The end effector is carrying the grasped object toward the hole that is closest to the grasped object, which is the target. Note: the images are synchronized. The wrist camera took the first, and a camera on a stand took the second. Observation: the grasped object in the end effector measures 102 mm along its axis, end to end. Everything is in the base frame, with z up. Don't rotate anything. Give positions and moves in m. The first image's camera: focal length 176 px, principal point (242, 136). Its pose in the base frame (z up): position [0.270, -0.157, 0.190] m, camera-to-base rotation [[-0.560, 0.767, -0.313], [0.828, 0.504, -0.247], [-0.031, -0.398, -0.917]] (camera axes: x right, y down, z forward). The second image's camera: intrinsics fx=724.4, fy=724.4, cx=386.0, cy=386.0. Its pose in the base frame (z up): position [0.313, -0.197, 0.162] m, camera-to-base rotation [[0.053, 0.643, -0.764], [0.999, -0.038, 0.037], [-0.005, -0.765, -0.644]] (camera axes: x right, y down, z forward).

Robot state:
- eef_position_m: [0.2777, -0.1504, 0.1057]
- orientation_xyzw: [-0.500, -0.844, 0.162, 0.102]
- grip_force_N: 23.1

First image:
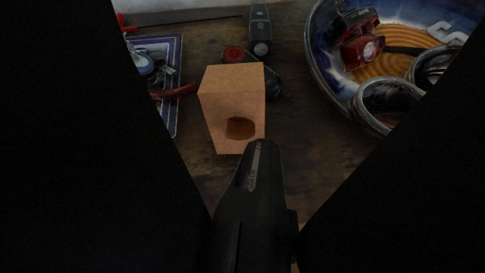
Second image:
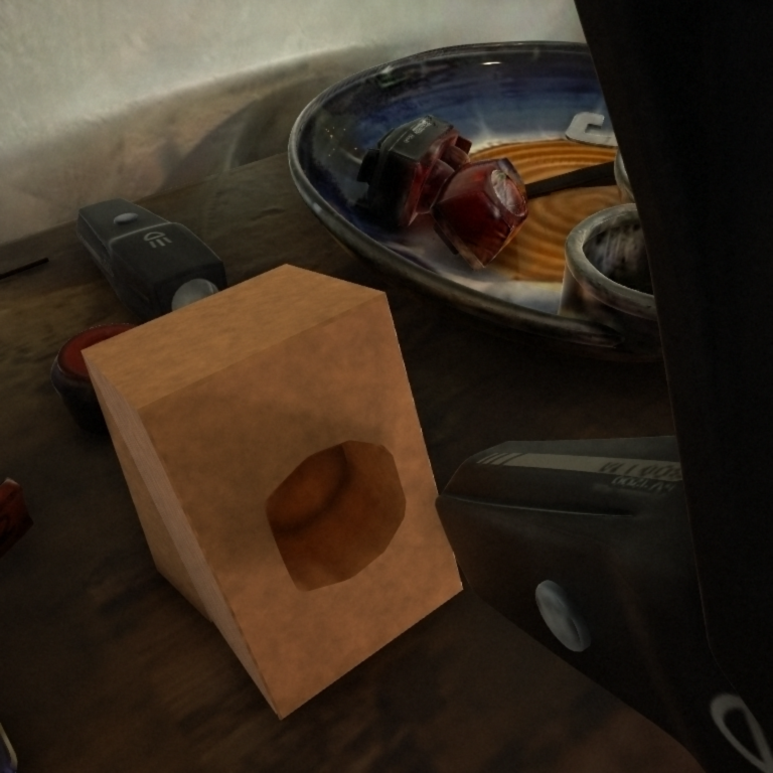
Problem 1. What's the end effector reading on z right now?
0.1057

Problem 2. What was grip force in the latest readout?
23.1 N
